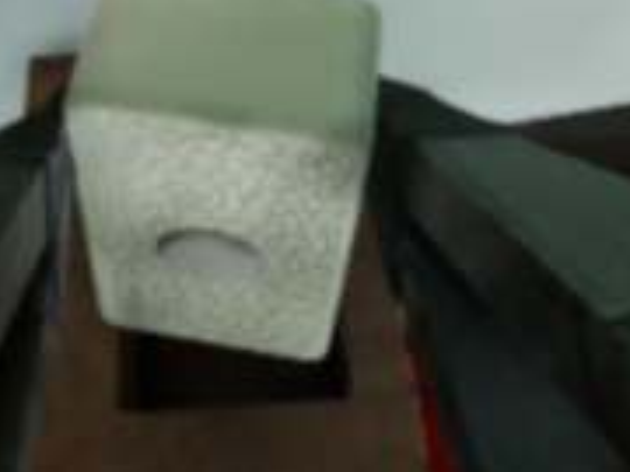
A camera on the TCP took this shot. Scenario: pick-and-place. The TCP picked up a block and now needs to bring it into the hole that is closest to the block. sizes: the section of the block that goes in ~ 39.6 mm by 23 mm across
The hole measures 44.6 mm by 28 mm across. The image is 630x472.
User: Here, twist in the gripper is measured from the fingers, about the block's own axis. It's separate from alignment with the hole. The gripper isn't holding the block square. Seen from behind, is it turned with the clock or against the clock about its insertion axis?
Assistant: It's turned with the clock.
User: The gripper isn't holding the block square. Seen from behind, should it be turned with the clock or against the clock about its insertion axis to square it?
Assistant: It should be turned against the clock.
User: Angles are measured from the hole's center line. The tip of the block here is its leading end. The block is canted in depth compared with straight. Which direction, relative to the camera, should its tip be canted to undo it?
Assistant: Away from the camera
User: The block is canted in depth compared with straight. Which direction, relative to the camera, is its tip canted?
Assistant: Toward the camera
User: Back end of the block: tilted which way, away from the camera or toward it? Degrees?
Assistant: Away from the camera, 2°
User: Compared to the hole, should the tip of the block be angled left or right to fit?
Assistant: Right.
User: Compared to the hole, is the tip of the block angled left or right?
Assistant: Left.
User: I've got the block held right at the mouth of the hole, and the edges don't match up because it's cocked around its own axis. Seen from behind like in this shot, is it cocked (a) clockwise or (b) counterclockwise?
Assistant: a
